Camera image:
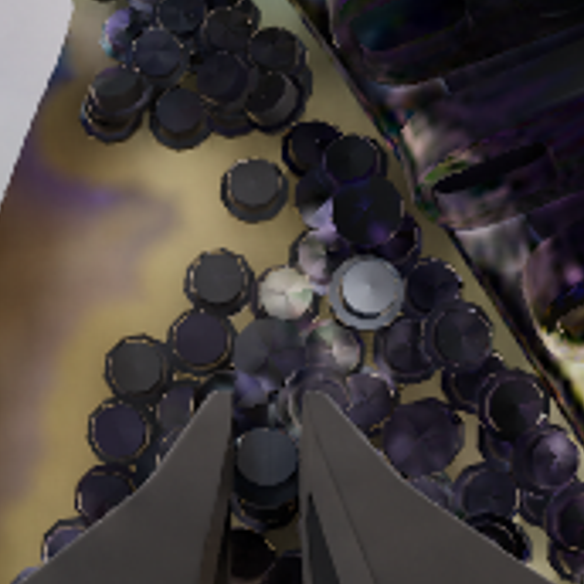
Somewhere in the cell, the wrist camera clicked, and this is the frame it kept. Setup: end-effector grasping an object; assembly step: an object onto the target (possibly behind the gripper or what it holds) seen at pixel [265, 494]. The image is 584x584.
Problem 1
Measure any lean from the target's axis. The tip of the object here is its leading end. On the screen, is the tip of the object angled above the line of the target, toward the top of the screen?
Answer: No
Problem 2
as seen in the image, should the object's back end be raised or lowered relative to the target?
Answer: it should be lowered.
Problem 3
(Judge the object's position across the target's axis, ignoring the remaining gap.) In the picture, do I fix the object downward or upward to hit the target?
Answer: Fix it downward in the picture.
